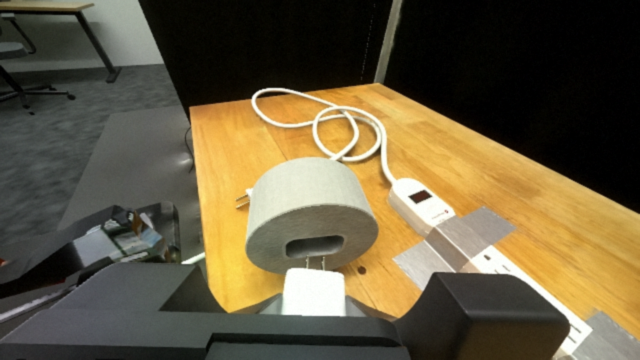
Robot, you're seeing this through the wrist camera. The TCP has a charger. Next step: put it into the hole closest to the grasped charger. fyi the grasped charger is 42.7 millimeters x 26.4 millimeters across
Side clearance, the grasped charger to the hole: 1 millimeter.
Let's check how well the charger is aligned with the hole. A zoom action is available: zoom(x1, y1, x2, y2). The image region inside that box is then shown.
zoom(280, 210, 390, 320)
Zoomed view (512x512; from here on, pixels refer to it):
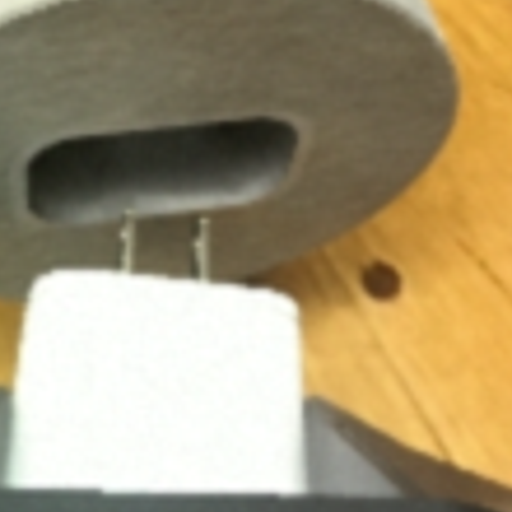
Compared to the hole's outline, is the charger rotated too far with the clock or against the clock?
with
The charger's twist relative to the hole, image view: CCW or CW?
CW
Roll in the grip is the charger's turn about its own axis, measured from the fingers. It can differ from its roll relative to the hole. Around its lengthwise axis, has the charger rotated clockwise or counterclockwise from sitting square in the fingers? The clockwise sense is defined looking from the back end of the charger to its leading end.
clockwise
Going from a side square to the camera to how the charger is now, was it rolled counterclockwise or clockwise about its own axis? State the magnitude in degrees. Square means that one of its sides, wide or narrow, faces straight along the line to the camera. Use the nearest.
clockwise, 11 degrees
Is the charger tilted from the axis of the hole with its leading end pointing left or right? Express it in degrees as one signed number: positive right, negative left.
11
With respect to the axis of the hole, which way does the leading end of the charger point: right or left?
right
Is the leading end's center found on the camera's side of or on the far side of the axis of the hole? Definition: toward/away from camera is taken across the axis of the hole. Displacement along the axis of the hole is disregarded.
far side
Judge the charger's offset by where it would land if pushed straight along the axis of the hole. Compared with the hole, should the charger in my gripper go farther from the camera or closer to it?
It should go closer to the camera.
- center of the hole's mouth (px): (163, 173)
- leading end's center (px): (164, 214)
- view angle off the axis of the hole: 62 degrees
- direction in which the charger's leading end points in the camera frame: [0.02, -0.70, 0.72]
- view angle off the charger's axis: 65 degrees
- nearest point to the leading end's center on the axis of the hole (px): (164, 180)
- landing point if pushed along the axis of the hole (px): (163, 207)
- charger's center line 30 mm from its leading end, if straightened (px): (193, 403)
